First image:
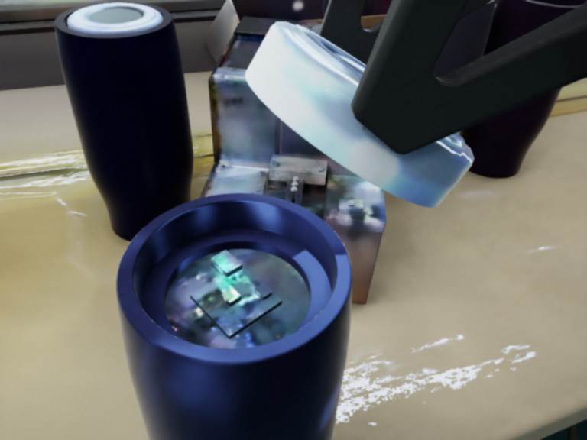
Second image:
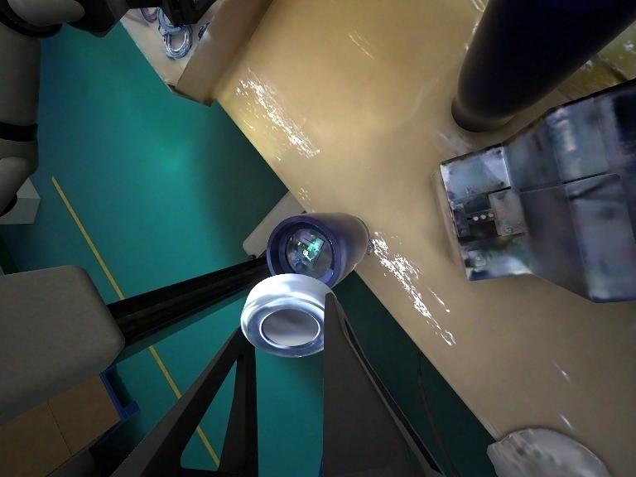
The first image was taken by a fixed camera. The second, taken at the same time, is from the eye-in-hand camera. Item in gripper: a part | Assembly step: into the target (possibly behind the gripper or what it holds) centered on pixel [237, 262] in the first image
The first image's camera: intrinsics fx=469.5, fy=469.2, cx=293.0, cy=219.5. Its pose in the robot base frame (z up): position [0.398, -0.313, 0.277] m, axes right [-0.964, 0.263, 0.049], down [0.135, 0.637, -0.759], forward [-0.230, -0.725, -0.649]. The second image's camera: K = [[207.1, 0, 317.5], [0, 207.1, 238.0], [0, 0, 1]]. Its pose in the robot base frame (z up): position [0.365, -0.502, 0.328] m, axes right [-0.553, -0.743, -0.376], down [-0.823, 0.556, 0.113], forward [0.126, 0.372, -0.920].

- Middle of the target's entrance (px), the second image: [300, 257]
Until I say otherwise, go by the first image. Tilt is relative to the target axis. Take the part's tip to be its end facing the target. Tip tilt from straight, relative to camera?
14° toward the camera.
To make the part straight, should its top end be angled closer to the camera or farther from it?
It should be angled closer to the camera.
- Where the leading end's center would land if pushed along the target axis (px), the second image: [317, 287]
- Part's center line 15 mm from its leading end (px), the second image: [290, 329]
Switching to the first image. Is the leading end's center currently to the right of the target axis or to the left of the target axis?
Right
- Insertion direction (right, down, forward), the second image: [0.38, -0.11, 0.92]
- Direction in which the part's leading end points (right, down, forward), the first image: [-0.53, 0.76, 0.38]
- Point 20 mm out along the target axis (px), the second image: [288, 262]
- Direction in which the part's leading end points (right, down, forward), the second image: [-0.02, -0.49, 0.87]
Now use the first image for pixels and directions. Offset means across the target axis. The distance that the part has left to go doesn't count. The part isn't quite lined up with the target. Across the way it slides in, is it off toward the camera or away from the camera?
away
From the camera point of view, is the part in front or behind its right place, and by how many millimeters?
Behind, 6.4 mm
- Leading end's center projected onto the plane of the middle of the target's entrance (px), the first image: [329, 252]
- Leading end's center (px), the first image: [345, 134]
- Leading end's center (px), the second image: [292, 309]
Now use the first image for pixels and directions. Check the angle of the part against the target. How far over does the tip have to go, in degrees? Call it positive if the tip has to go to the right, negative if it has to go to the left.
+29°
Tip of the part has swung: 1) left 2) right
1
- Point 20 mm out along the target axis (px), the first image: [234, 212]
